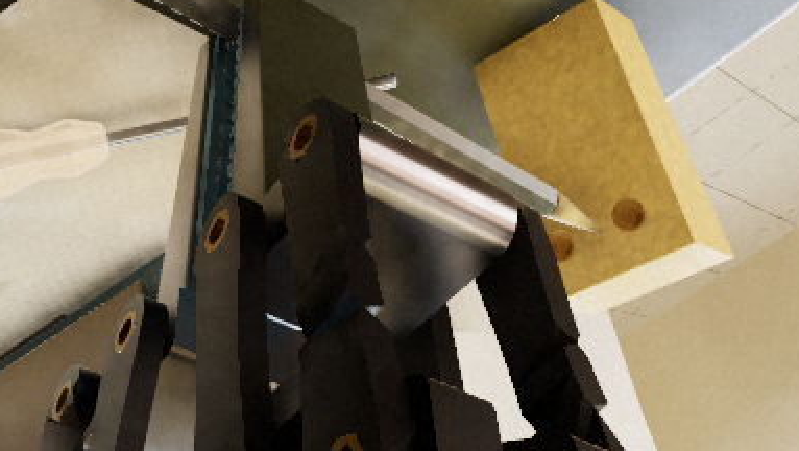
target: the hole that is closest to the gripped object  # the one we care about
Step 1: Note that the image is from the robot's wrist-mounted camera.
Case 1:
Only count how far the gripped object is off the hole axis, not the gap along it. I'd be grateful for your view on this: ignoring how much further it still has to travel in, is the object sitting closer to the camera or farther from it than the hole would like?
farther

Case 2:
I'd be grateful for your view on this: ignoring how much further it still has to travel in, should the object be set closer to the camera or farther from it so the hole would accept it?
closer

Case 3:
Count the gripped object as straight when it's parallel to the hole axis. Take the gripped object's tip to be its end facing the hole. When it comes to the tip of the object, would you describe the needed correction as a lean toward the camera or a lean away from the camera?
Away

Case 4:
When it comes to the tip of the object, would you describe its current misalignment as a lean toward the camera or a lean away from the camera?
Toward

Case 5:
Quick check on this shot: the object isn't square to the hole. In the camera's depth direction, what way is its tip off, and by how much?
Toward the camera, 23°

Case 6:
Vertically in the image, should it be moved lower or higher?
Higher

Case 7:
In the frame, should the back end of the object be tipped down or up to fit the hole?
down

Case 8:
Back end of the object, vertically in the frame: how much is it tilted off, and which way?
8°, up

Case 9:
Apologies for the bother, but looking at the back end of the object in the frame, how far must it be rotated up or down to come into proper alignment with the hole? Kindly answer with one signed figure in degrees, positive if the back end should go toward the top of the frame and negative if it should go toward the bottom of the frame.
-8°
